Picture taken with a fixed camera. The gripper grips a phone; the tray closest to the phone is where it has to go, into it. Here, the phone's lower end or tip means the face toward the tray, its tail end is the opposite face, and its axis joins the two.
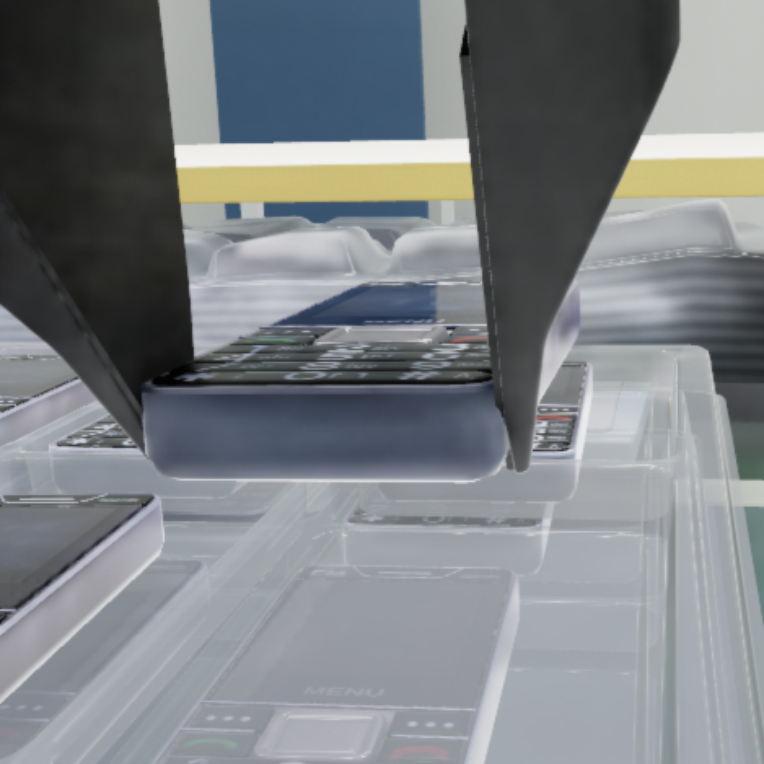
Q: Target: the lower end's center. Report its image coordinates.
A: x=413, y=397
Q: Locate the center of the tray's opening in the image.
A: x=447, y=577
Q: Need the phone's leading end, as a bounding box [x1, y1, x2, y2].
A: [145, 342, 577, 488]
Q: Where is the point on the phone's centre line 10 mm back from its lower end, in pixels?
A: x=410, y=342
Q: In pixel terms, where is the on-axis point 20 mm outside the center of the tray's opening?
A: x=443, y=469
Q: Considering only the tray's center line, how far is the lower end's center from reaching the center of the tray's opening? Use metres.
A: 0.0303 m
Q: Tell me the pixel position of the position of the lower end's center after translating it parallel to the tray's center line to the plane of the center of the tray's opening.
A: x=420, y=555
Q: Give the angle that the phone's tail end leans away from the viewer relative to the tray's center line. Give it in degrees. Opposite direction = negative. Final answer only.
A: 1
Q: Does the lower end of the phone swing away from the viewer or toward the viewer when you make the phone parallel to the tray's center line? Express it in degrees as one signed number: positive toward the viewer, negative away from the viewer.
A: -1
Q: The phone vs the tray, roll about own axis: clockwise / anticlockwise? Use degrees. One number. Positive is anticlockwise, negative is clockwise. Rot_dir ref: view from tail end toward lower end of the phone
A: -1
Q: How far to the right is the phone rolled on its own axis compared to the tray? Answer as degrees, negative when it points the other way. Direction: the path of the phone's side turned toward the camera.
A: -1
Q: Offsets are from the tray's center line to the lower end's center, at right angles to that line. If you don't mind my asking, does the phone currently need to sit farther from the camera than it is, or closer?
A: closer
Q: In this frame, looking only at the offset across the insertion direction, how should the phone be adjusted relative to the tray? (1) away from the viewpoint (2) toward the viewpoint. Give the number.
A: 2
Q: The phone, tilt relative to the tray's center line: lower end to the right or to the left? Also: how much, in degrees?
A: 0 deg
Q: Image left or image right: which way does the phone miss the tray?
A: Image left
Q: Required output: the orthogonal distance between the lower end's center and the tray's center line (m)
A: 0.0128
